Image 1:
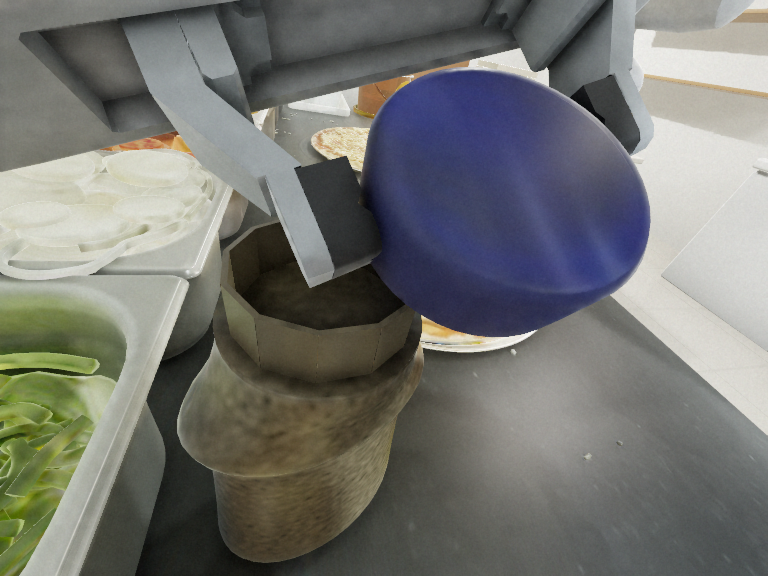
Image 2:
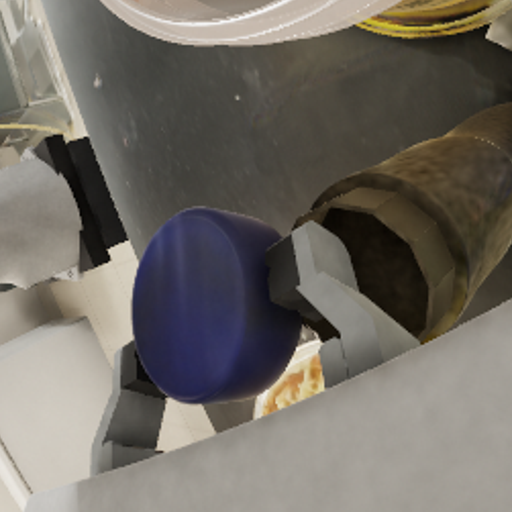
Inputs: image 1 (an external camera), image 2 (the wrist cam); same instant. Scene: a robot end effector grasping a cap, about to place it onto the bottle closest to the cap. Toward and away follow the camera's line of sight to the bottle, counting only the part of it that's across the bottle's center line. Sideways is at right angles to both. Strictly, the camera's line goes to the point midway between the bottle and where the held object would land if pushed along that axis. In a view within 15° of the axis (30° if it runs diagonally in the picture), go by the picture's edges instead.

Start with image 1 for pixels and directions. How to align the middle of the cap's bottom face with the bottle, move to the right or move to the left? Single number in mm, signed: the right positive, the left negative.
-33.2

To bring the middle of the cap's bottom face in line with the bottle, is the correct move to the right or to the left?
left

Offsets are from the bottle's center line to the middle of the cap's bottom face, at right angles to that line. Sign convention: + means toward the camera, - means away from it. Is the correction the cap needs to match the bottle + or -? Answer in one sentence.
The correction is +.

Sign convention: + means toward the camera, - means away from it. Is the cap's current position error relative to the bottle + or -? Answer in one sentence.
The error is -.

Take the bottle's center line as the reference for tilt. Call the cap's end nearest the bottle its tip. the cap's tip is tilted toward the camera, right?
no

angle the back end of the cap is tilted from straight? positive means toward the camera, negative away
+27.1°
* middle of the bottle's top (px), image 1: [328, 261]
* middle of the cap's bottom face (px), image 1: [473, 223]
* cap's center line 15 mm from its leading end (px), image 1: [504, 180]
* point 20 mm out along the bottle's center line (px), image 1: [334, 186]
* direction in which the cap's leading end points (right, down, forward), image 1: [-0.16, 0.39, 0.91]
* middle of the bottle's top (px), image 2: [351, 288]
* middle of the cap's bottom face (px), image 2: [232, 308]
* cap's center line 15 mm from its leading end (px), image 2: [194, 305]
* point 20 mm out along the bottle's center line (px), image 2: [311, 320]
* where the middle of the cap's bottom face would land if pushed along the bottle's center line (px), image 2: [264, 287]
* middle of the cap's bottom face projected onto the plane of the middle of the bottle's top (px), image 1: [453, 274]

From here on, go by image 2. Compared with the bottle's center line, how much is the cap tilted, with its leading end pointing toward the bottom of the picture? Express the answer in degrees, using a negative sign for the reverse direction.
23.9
